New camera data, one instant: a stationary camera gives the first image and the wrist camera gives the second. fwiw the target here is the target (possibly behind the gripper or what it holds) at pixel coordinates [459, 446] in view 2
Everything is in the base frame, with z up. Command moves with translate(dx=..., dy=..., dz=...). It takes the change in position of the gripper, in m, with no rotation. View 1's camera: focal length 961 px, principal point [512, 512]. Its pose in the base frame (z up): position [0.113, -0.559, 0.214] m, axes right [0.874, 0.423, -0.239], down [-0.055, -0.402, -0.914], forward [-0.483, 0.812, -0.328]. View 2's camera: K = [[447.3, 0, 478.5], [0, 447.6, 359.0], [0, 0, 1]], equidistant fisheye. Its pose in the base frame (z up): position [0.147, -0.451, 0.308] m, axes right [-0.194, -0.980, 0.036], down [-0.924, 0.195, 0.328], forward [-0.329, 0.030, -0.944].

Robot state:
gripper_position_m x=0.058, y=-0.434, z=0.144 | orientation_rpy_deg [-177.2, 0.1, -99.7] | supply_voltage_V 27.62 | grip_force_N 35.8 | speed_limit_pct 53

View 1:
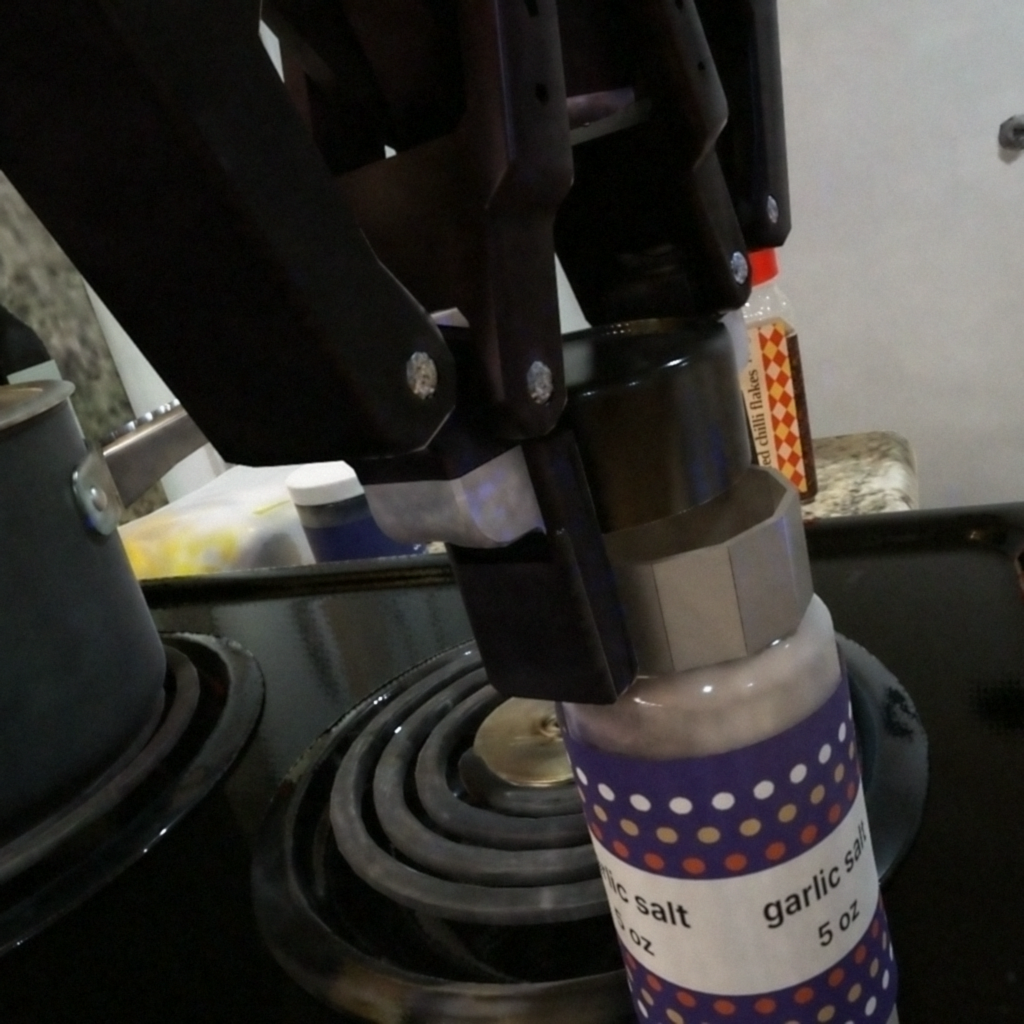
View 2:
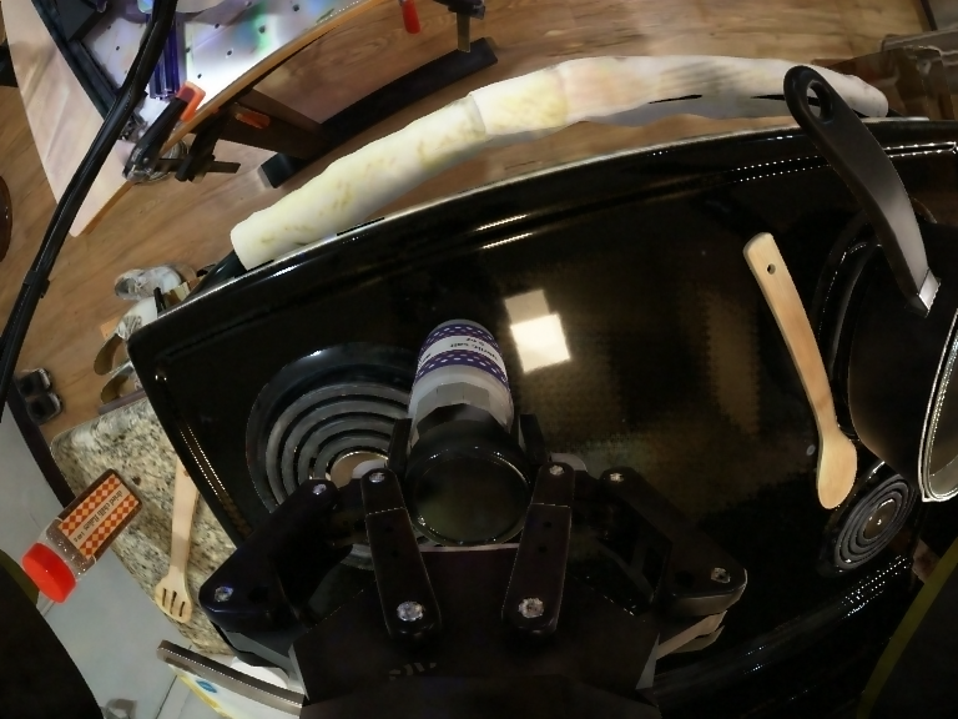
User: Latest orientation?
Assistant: [-177.2, 0.1, -99.7]
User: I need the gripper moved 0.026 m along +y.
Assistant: translate(dx=0.000, dy=0.026, dz=0.000)
